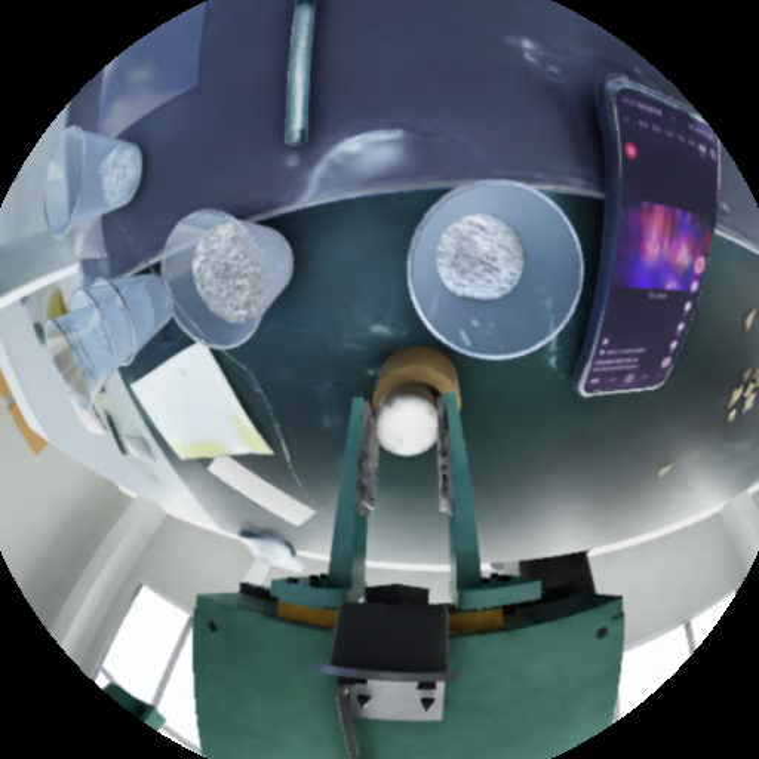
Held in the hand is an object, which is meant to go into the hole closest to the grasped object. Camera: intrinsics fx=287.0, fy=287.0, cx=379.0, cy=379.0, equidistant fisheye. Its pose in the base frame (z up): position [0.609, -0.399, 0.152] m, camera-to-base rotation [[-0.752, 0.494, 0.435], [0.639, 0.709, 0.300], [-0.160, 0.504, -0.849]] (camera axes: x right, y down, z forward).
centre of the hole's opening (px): [416, 405]
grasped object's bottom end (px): [407, 407]
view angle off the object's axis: 24 deg
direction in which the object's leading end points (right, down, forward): [0.12, -0.31, 0.94]
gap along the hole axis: 4.5 mm
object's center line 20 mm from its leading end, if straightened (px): [404, 433]
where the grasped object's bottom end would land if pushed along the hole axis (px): [408, 402]
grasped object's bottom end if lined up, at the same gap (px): [415, 410]
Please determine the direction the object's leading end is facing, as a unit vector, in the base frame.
[0.17, 0.14, -0.98]
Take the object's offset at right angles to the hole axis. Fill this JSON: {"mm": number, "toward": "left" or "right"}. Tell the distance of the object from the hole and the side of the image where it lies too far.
{"mm": 4.2, "toward": "left"}
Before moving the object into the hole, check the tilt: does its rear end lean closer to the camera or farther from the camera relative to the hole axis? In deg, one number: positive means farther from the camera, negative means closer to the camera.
-12
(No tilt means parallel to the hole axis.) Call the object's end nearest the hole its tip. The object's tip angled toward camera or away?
away
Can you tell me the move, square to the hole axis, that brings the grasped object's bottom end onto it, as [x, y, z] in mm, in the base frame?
[-2.2, 3.9, 0.0]
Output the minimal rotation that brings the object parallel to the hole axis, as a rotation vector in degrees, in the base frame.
[-8, 10, 0]
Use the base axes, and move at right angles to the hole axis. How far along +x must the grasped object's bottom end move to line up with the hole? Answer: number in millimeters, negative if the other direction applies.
-2.2
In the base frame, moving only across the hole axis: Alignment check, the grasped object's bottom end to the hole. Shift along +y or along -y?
+y
